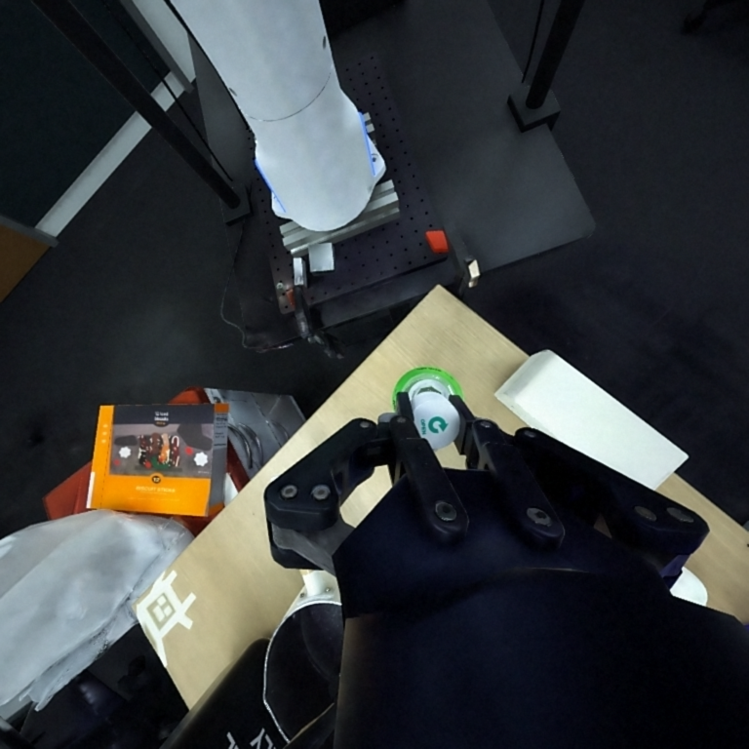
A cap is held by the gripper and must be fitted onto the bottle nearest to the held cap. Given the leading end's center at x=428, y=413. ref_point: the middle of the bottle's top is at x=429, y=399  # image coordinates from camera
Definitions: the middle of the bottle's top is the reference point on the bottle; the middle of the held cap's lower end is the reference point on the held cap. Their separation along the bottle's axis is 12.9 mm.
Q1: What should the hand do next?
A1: Swing the cap's rear end 8 deg left and 16 deg toward the top of the picture, pivoting on its leading end. Move the cap 1.6 mm right and 9.3 mm toward the top of the picture. Then slide it straight on.
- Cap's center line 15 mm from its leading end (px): x=433, y=421
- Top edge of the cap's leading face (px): x=428, y=391
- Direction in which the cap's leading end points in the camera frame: [0.03, -0.15, 0.99]
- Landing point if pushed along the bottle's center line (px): x=427, y=413
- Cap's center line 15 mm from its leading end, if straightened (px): x=429, y=414
